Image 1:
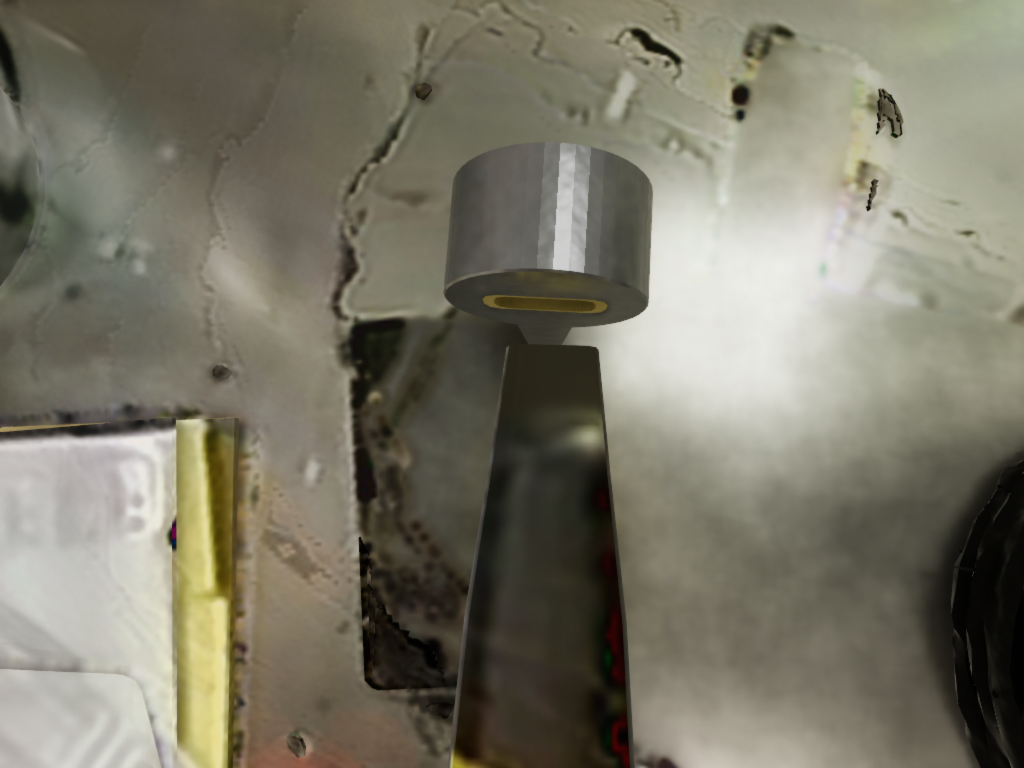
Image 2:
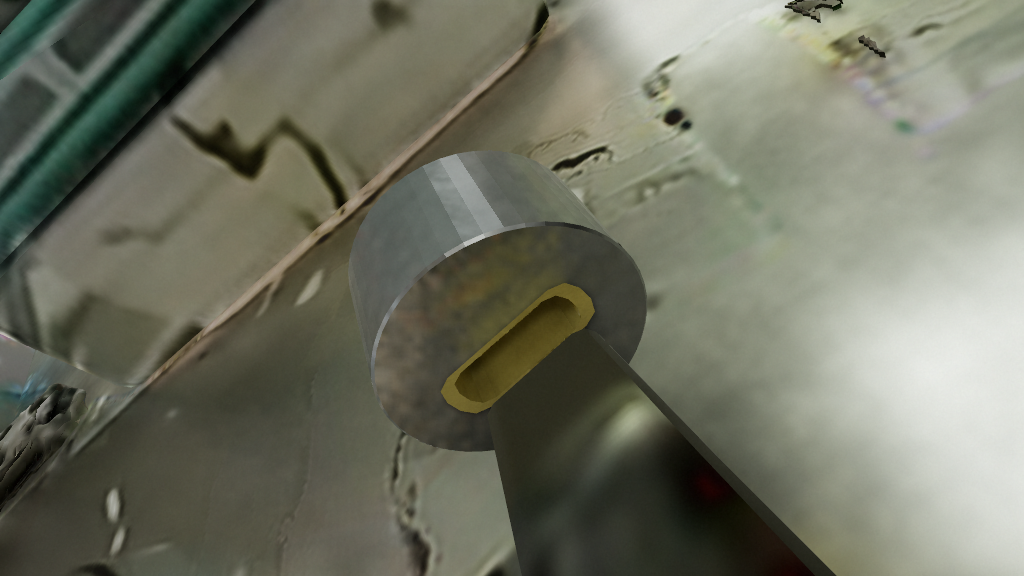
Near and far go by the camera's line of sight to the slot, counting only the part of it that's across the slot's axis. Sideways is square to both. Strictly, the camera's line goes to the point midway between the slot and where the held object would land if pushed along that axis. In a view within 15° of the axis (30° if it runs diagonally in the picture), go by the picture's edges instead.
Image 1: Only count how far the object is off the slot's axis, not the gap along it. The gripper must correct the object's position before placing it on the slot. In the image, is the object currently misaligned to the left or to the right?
To the right
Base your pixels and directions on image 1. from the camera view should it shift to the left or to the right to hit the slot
to the left
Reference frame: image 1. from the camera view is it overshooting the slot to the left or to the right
to the right
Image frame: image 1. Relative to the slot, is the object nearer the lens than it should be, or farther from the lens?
Nearer
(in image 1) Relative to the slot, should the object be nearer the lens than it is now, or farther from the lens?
Farther
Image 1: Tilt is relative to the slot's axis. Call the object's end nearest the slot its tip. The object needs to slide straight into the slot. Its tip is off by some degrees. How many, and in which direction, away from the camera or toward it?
9 degrees, away from the camera.
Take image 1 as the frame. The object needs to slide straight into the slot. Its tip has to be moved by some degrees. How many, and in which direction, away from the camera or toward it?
9 degrees, toward the camera.
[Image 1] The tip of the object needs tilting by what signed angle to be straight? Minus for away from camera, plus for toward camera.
+9°
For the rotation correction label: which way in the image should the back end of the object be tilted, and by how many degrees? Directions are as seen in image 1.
Left, 2°
